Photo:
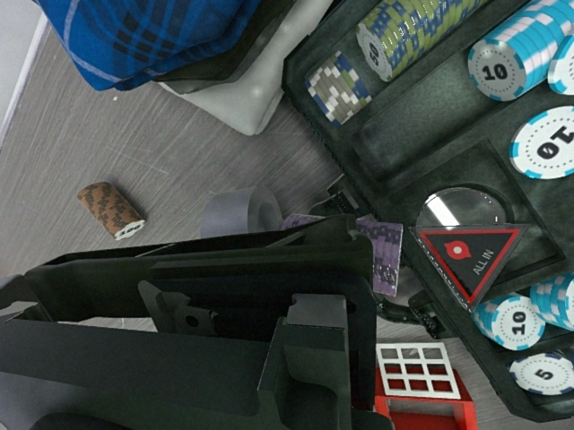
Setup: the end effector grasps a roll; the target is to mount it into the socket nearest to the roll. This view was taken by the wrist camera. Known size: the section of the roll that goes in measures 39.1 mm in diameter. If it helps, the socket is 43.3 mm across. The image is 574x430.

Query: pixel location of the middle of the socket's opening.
[269, 229]

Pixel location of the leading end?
[292, 241]

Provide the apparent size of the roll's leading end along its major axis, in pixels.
56 px

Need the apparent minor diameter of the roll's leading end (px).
26 px

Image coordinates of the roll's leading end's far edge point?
[303, 240]

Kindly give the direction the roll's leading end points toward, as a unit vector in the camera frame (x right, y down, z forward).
[-0.86, -0.08, 0.50]

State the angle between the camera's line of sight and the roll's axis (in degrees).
63°

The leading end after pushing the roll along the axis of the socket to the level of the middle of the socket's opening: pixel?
[265, 244]

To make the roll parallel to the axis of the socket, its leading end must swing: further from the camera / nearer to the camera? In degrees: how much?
Nearer, 12°

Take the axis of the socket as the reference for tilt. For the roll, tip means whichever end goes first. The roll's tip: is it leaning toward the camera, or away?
away

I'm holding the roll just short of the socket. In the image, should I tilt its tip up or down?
Down

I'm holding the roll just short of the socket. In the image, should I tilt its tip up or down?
Down

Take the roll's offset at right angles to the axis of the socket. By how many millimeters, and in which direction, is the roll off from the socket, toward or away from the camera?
11.4 mm toward the camera
